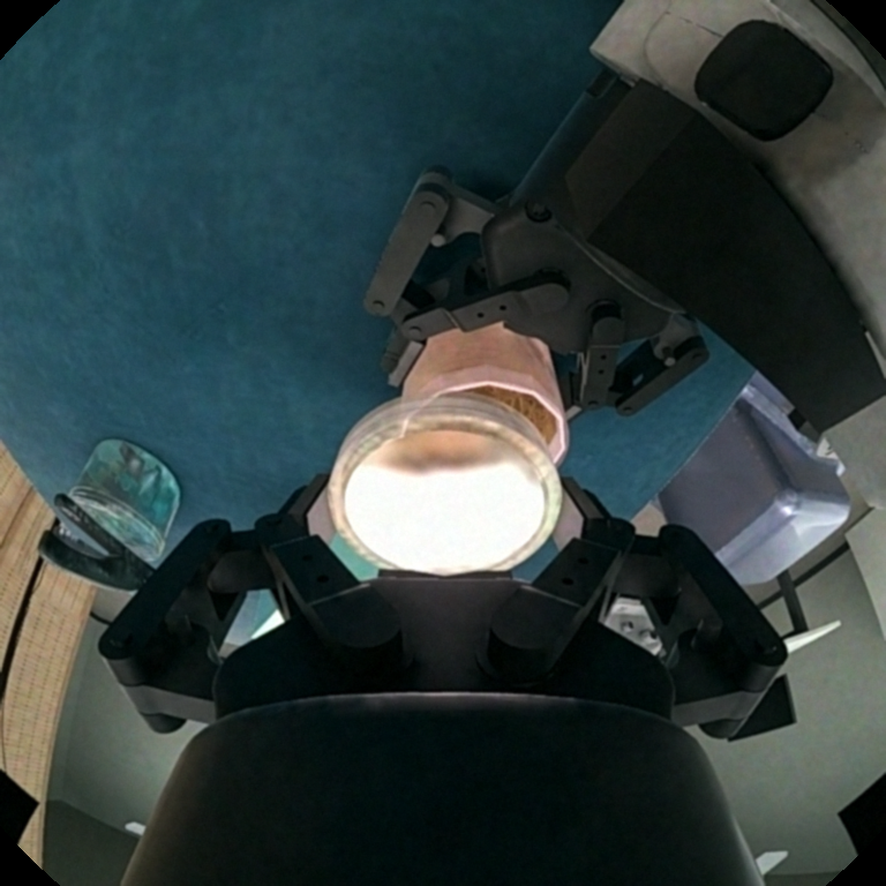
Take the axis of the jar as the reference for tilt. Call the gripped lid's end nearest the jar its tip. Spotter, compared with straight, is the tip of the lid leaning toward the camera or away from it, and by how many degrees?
Away from the camera, 11°
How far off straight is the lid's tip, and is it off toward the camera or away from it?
11°, away from the camera
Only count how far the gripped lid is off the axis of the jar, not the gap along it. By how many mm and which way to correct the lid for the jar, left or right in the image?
15.0 mm right
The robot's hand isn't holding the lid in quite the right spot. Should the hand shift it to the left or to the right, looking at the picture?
It should shift it to the right.
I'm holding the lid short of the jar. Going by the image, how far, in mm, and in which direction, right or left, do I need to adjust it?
15.0 mm, right
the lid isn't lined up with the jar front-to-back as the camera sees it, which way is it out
forward, toward the camera
